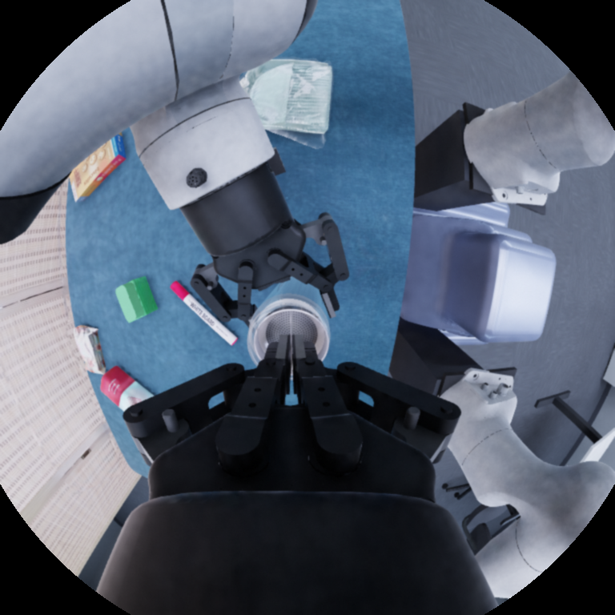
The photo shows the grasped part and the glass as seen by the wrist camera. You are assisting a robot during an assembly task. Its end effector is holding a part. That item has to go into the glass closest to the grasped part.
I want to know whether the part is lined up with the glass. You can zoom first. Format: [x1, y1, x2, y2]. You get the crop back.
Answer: [210, 260, 370, 420]
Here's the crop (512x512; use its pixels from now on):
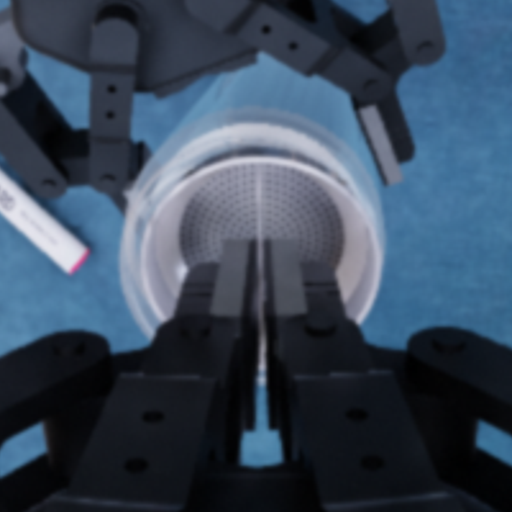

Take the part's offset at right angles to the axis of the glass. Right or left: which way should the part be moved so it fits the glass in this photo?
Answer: left

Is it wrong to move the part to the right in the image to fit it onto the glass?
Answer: Yes

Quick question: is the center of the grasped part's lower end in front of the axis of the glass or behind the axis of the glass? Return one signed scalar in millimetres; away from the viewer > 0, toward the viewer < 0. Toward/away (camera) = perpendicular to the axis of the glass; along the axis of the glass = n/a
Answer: -13.4

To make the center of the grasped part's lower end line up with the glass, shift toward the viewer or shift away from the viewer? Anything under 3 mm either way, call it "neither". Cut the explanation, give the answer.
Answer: Away

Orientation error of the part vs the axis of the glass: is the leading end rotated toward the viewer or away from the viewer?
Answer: Toward

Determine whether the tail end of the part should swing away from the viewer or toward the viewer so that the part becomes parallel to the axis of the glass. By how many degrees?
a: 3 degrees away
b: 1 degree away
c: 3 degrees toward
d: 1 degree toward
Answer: c
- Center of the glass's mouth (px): [243, 278]
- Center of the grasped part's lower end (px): [261, 240]
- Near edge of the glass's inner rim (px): [272, 171]
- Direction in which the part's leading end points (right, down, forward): [-0.04, -0.34, 0.94]
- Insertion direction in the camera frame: [0.04, -0.27, 0.96]
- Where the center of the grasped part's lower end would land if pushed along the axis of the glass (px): [264, 230]
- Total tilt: 6 degrees
